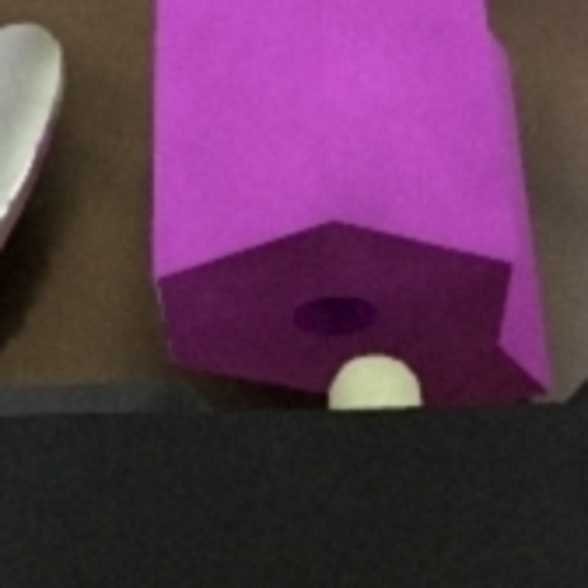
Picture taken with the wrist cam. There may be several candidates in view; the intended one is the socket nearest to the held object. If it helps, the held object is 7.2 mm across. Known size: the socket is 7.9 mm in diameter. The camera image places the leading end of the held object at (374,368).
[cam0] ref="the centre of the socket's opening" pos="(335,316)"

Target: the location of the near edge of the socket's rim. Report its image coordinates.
(333,296)
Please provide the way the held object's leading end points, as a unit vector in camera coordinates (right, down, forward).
[0.00, -0.76, 0.65]
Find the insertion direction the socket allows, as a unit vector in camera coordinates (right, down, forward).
[-0.03, -0.83, 0.55]
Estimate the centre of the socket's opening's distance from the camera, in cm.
14.8 cm
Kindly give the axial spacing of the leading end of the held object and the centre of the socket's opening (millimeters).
9.2 mm
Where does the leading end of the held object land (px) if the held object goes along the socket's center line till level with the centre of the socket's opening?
(367,269)
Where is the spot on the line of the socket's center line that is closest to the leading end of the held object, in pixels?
(340,412)
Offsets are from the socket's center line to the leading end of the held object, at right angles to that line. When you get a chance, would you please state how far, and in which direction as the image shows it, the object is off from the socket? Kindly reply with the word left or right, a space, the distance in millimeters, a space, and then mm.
right 3.1 mm
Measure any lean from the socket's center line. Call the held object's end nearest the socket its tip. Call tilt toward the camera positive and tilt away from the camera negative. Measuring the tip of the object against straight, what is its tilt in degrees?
-7°
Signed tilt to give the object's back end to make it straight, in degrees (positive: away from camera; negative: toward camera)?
+7°
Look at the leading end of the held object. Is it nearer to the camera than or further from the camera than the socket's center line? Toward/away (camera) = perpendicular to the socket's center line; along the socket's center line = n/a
nearer
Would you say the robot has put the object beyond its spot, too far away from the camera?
No
